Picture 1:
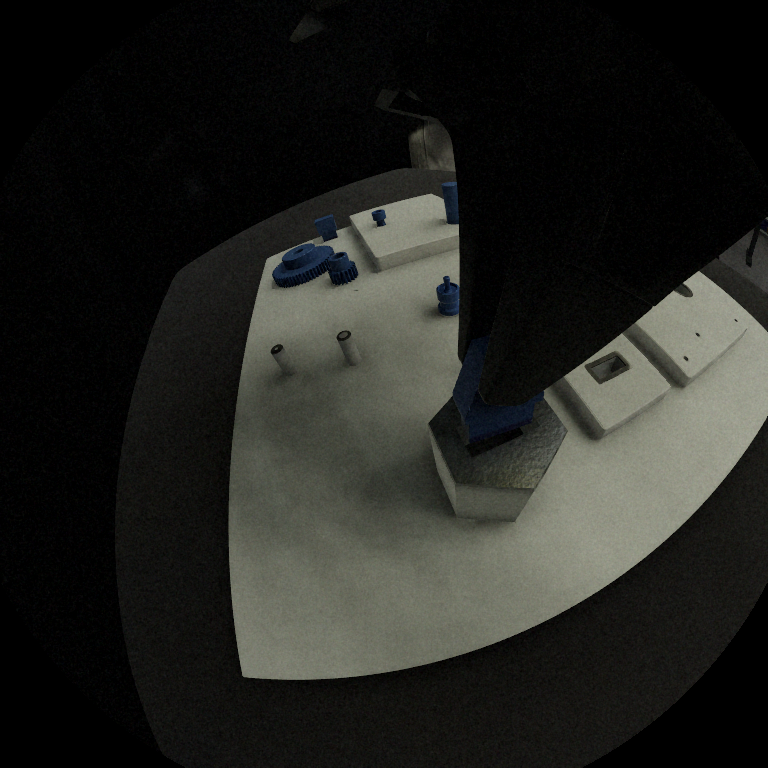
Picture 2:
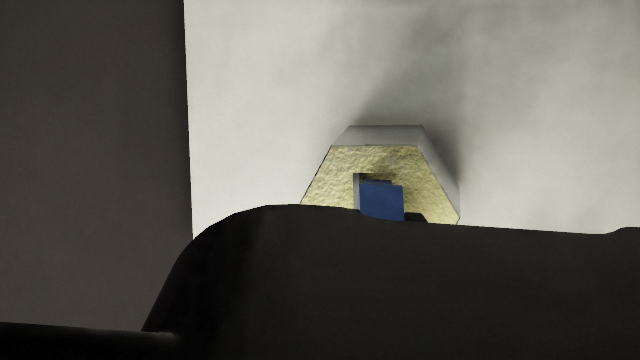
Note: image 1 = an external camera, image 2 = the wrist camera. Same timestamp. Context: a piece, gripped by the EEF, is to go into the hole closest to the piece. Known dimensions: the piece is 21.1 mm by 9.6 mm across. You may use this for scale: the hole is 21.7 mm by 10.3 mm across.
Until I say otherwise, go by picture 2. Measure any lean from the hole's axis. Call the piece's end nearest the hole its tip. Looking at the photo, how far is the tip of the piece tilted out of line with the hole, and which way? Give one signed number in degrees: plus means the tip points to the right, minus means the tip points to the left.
-9°

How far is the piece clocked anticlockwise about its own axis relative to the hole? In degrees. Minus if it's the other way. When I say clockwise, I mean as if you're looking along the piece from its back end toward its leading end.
-5

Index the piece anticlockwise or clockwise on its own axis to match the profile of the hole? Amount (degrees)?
anticlockwise, 5°

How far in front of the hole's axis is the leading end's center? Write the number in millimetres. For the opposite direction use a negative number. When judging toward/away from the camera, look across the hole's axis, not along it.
+0.6
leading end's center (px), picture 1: (497, 424)
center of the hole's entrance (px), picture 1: (498, 427)
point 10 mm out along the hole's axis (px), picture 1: (501, 406)
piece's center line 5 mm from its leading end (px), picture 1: (497, 411)
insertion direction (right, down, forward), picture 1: [0.23, 0.64, 0.73]
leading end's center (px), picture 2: (374, 216)
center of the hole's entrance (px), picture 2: (374, 217)
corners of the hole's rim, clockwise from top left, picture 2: (352, 172), (395, 173), (396, 260), (354, 259)
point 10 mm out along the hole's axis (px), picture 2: (370, 228)
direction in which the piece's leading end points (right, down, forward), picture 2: [0.02, -0.25, 0.97]
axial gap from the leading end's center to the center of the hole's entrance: 1.7 mm
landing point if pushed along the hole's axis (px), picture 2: (375, 214)
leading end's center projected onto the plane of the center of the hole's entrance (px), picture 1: (496, 427)

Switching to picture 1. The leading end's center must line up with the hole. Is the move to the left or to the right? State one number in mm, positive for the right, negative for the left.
+0.5
